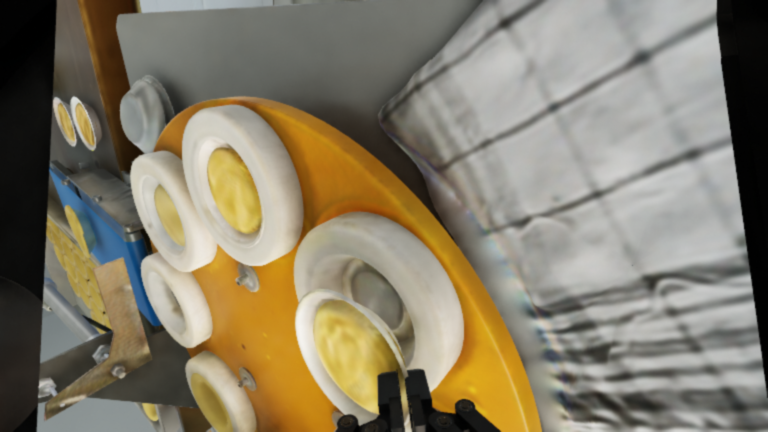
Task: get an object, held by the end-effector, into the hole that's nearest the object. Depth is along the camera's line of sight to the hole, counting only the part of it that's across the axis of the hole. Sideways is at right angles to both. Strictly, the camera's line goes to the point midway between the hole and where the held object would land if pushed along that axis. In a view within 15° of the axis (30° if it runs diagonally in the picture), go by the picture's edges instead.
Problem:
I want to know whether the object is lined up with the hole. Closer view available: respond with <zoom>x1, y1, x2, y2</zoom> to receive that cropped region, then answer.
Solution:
<zoom>240, 122, 550, 432</zoom>
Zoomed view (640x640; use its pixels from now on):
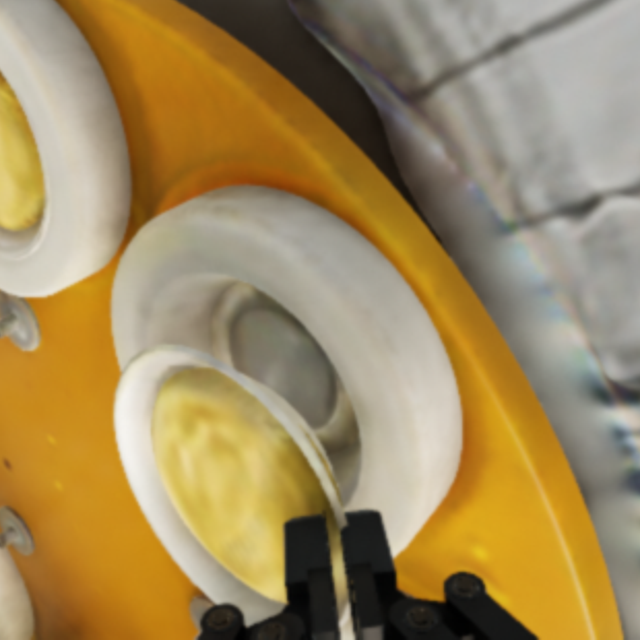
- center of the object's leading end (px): (262, 461)
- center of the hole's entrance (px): (246, 401)
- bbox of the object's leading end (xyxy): [190, 368, 344, 552]
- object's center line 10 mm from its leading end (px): (233, 485)
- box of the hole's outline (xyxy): [152, 274, 361, 523]
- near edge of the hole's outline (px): (315, 340)
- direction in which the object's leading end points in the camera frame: [0.63, -0.31, 0.71]
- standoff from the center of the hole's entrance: 9 mm
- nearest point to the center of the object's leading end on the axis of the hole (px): (222, 419)
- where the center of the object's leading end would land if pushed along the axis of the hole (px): (285, 441)
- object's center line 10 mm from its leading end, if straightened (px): (234, 485)

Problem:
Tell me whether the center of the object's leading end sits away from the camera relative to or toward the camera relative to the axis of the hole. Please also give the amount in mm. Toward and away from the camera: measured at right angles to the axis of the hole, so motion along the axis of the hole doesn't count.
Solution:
toward, 3 mm

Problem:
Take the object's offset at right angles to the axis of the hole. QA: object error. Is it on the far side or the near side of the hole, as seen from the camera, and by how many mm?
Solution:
Near side, 3 mm
